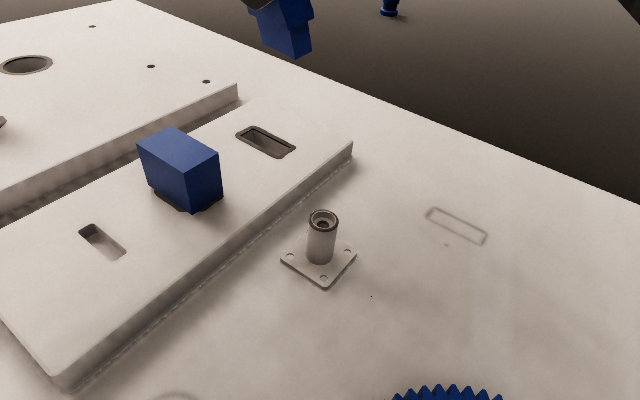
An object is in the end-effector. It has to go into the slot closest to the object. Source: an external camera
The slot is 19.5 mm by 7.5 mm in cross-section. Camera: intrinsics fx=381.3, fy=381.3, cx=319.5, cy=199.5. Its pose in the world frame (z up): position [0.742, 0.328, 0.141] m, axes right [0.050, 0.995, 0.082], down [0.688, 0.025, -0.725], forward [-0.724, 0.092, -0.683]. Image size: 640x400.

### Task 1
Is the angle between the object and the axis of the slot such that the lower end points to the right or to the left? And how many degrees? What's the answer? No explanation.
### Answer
right, 13°
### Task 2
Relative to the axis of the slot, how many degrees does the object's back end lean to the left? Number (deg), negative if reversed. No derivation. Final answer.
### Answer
13
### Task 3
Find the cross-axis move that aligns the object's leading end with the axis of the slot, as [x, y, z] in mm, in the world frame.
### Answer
[2.5, -7.3, 0.0]
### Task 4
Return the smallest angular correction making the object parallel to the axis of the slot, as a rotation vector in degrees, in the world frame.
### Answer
[-12, -4, 0]
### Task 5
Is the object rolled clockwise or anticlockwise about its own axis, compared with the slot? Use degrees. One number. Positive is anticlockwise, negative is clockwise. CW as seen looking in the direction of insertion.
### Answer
-15
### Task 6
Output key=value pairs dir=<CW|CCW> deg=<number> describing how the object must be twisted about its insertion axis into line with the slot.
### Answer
dir=CCW deg=15
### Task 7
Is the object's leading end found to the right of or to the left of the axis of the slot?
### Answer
right
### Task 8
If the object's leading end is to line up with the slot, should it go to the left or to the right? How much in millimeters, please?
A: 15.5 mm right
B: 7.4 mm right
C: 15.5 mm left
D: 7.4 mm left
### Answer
D
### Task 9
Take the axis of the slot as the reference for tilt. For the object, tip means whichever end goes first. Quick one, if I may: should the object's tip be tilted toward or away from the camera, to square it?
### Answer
Toward
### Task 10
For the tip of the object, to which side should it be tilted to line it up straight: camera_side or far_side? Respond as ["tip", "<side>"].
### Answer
["tip", "camera_side"]
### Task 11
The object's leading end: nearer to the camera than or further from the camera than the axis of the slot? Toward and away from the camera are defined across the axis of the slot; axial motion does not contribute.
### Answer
further
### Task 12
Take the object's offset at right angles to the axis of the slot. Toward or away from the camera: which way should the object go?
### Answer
Toward the camera
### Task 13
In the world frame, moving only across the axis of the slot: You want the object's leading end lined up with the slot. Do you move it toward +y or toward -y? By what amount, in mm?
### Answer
-y, 7.3 mm
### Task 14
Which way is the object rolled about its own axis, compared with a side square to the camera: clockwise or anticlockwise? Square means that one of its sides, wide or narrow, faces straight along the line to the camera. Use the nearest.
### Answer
anticlockwise
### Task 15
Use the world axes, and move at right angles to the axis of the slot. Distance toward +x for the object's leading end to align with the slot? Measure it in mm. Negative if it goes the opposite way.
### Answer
2.5
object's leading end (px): (286, 47)
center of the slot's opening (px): (265, 141)
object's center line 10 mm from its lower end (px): (280, 15)
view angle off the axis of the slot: 55°
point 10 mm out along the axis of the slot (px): (264, 118)
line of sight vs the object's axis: 65°
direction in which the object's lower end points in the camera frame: [0.13, 0.67, 0.73]
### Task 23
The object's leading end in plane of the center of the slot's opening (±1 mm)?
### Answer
no
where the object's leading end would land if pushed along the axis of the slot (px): (284, 138)
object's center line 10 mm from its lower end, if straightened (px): (287, 13)
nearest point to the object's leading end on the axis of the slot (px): (263, 48)
